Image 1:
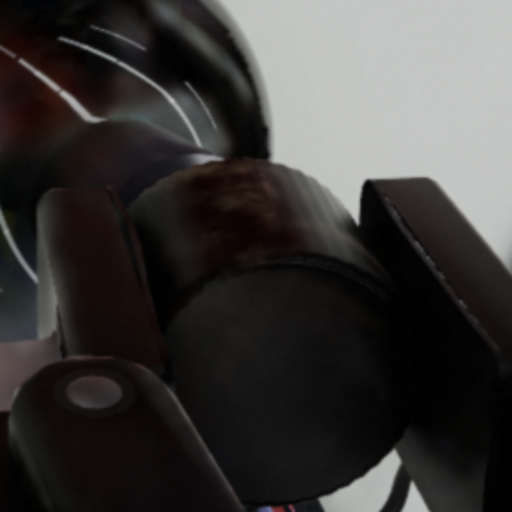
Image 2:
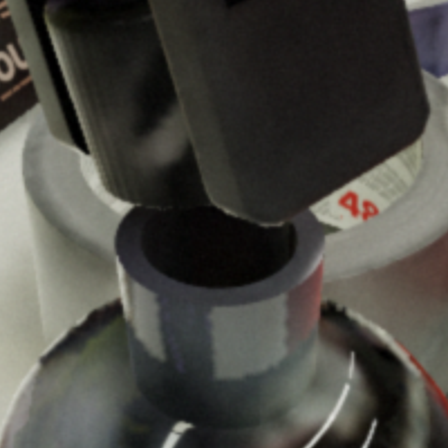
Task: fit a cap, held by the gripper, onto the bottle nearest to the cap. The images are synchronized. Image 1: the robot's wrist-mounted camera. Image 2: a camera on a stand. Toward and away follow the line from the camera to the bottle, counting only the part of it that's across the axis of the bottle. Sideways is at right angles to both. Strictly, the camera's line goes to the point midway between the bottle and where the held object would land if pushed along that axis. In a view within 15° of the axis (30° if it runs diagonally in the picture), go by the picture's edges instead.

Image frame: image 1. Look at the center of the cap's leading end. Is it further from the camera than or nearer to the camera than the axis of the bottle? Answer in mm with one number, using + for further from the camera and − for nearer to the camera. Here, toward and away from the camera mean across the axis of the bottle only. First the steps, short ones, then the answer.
Image 1: leading end at (229, 279), bottle at (183, 254)
Image 2: leading end at (223, 142), bottle at (217, 238)
Let g be the gap along the axis, d the offset away from image 1's camera, and s the offset downward in image 1
s ≈ -0.9 mm
In image 1 it looks 5.0 mm out along the axis: 0.54 g + 0.84 d = 5.0
In image 2 it looks 9.9 mm out along the axis: 0.79 g - 0.61 d + 0.06 s = 9.9
Solving: g = 11.5 mm, d = -1.4 mm
So: -1.4

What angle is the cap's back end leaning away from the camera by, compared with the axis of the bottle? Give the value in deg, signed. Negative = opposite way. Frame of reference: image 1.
-7
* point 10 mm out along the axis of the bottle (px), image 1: (226, 288)
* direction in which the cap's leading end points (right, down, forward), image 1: [-0.03, -0.35, 0.94]
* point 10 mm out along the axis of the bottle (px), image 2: (214, 161)
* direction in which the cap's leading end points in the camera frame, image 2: [0.36, 0.87, 0.33]
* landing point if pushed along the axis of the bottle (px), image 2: (226, 230)
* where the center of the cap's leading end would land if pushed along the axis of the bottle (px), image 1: (179, 241)

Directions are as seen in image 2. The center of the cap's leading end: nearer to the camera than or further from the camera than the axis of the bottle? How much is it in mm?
1.3 mm further

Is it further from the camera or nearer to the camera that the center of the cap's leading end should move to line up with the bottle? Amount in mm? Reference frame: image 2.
1.3 mm nearer
